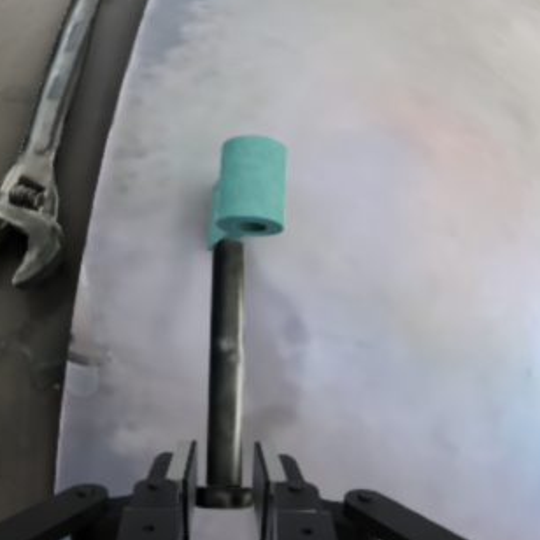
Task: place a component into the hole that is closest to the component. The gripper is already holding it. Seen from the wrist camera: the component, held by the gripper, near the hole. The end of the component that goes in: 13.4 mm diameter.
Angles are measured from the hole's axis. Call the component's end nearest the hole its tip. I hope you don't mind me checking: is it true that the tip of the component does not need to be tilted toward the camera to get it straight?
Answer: No

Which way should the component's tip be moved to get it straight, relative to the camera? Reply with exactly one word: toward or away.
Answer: toward

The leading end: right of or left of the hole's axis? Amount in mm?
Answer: 9 mm left

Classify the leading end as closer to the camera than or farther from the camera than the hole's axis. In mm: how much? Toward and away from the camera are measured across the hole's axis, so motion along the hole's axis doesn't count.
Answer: Can't tell exactly from this view: probably between 8 mm closer and 4 mm farther. A closer look or another angle would help.
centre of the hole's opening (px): [249, 227]
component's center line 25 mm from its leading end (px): [227, 299]
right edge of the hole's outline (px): [267, 228]

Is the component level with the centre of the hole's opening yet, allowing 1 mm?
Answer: no
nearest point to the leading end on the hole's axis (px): [248, 250]
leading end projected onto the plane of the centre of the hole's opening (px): [230, 221]
